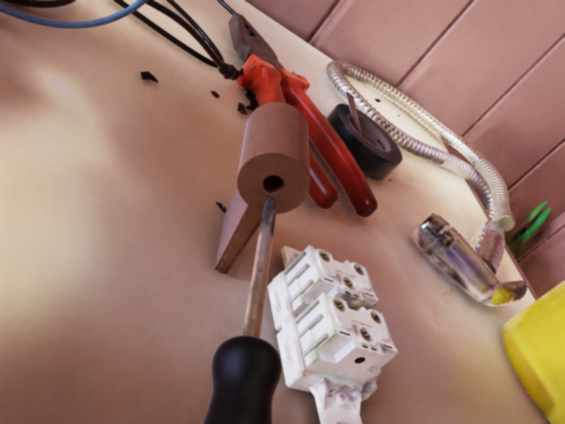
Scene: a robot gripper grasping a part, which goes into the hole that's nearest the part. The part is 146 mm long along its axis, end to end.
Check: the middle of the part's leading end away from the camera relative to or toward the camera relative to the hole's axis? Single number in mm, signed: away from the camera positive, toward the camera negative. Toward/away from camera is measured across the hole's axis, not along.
0
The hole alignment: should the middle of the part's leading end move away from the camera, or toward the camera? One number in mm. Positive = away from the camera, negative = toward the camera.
0
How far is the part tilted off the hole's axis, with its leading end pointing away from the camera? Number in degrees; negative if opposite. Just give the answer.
-7
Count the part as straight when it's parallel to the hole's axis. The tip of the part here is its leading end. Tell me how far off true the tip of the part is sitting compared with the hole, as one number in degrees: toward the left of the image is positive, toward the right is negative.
-3°
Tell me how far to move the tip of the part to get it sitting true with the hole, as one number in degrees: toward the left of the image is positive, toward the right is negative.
3°
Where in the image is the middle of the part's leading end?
[271, 198]
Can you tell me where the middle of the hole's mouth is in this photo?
[273, 184]
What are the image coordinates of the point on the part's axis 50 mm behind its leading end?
[255, 310]
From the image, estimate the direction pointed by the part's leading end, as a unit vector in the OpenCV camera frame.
[0.08, -0.66, 0.75]
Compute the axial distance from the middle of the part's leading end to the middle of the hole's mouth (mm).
8 mm
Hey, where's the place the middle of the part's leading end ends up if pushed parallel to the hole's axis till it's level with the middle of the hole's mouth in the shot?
[272, 185]
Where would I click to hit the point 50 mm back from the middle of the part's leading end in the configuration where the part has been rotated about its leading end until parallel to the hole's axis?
[265, 297]
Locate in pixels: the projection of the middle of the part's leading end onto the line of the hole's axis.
[272, 196]
